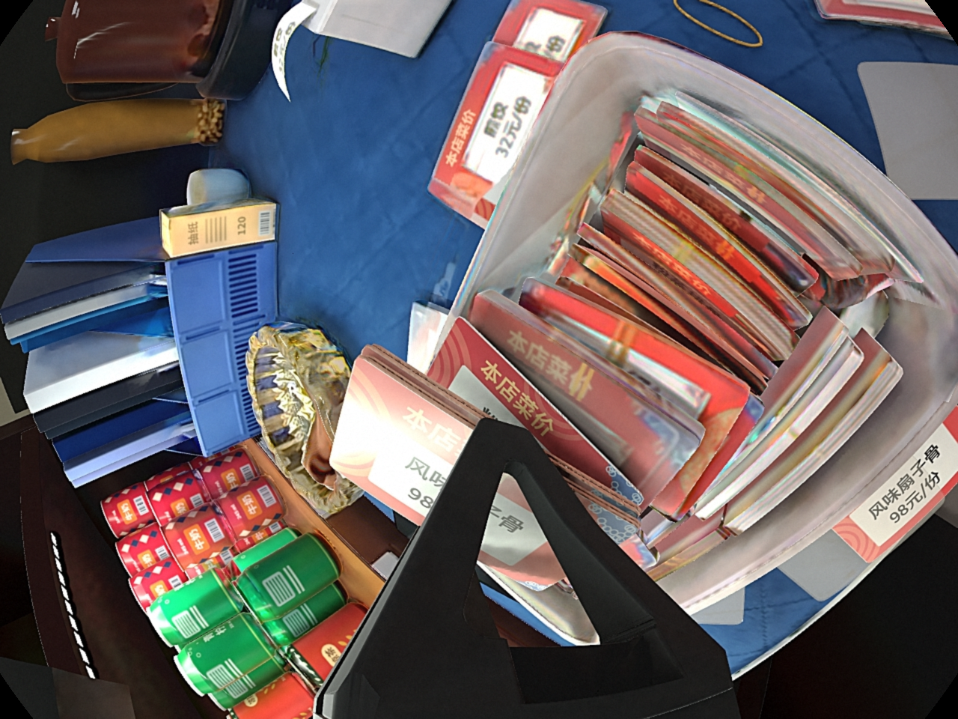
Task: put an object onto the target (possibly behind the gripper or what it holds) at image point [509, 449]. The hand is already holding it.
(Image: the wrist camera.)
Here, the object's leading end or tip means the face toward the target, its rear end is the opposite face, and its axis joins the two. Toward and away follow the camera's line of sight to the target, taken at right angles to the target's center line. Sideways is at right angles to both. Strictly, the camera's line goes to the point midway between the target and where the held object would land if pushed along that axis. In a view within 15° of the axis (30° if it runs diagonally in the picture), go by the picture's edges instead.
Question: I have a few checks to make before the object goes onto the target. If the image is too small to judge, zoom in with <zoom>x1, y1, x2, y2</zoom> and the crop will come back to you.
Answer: <zoom>200, 169, 750, 719</zoom>
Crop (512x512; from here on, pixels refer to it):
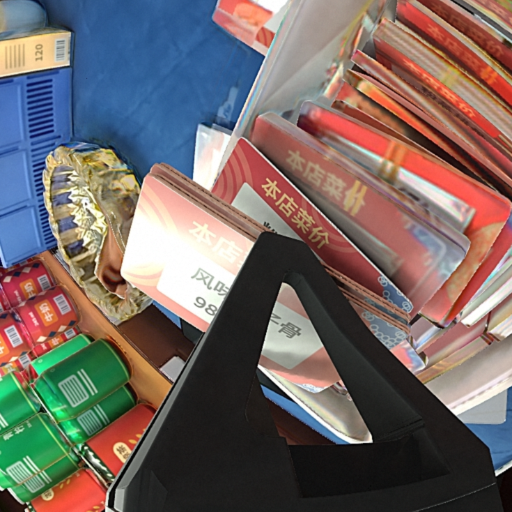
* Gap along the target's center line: 24.1 mm
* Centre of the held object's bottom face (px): x=253, y=291
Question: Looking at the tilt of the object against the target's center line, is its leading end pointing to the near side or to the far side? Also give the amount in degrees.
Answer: Far side, 2.7°
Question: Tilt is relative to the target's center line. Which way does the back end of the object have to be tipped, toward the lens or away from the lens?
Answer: Away from the lens
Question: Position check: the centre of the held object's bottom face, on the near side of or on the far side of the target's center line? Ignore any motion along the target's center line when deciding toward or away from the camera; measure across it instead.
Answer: Near side
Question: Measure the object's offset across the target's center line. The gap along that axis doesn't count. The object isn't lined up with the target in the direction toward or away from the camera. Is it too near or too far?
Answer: Too near
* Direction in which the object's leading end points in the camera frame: [0.35, -0.47, 0.81]
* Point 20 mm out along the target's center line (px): x=257, y=285
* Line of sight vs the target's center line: 44.5°
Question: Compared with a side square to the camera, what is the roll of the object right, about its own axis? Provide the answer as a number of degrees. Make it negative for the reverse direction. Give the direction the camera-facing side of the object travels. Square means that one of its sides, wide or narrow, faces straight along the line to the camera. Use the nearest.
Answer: 6.9
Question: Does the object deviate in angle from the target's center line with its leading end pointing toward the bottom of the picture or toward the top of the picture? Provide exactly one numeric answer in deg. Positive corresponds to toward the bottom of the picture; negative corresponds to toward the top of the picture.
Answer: -17.9
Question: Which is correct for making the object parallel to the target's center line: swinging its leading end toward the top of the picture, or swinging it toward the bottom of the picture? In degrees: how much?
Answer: Down, 17.9°
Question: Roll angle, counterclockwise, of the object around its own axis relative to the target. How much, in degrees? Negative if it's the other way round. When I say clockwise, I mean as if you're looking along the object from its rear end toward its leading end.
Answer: 2.4
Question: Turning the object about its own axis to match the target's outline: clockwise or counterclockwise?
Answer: Clockwise
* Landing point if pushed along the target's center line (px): x=290, y=260
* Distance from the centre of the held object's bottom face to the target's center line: 1.3 mm
